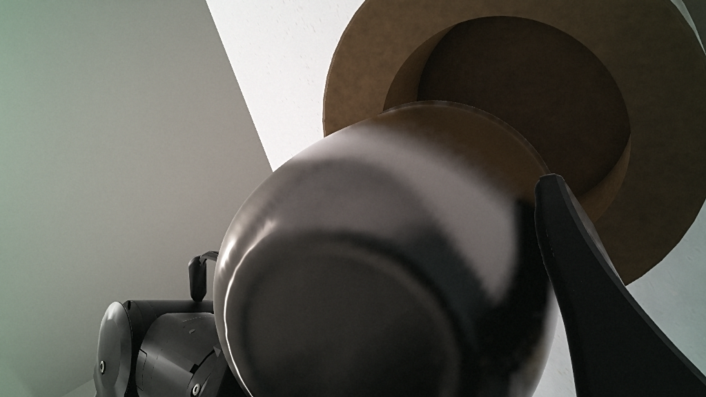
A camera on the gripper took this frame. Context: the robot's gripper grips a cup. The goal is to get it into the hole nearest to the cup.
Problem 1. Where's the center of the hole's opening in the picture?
(495, 143)
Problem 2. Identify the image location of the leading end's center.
(436, 219)
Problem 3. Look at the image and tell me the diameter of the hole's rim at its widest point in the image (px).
251 px
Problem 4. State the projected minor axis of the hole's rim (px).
235 px
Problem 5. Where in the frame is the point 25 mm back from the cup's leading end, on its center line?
(413, 253)
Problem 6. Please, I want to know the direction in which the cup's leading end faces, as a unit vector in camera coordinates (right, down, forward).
[0.36, -0.32, 0.88]
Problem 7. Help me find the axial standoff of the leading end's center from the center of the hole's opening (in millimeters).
24 mm
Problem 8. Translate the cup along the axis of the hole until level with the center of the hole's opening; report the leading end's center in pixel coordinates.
(458, 189)
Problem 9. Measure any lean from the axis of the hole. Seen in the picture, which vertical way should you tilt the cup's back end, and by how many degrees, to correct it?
Down, 4°
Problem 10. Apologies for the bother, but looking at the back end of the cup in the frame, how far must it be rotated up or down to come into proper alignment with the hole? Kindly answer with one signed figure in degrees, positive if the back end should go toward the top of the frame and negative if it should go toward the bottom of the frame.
-4°
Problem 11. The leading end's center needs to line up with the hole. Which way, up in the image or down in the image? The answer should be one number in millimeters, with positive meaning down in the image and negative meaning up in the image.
-17
